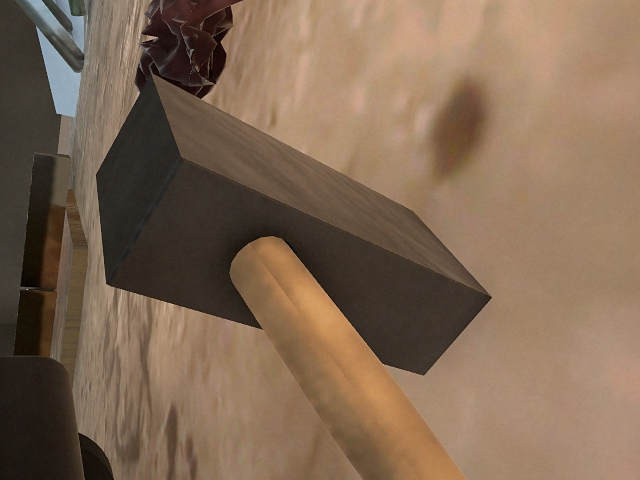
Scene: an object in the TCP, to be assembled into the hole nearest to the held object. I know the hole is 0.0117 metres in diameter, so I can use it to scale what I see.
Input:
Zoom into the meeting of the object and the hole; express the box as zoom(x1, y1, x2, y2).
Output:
zoom(140, 130, 470, 460)
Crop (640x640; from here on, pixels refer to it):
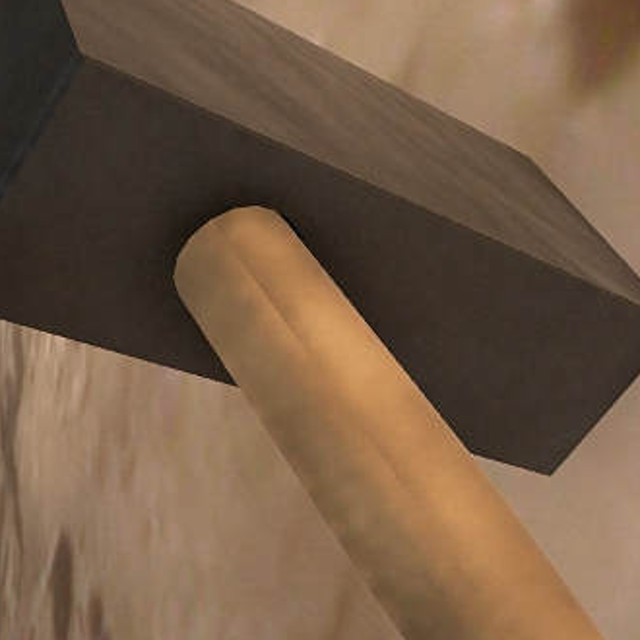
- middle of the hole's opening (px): (243, 265)
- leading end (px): (233, 258)
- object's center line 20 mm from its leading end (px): (354, 427)
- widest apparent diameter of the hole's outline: 137 px
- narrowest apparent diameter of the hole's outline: 103 px
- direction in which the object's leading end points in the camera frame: [-0.51, -0.59, 0.63]
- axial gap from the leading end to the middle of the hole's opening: 2.4 mm
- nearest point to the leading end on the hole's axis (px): (250, 282)
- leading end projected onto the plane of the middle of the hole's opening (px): (225, 241)
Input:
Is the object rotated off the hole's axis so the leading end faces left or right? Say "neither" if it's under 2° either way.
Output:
left
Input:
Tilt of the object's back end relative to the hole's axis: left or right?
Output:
right
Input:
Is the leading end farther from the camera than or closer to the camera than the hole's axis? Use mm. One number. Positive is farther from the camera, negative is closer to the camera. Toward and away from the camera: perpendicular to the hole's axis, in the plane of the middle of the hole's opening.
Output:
-3.2
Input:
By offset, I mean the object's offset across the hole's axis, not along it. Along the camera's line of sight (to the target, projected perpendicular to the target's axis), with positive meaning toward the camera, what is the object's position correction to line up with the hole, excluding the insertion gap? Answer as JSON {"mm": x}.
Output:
{"mm": -3.2}
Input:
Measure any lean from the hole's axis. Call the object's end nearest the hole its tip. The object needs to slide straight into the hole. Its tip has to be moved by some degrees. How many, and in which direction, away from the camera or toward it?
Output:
9 degrees, away from the camera.
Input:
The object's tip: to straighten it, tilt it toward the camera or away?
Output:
Away, by 9°.
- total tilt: 12°
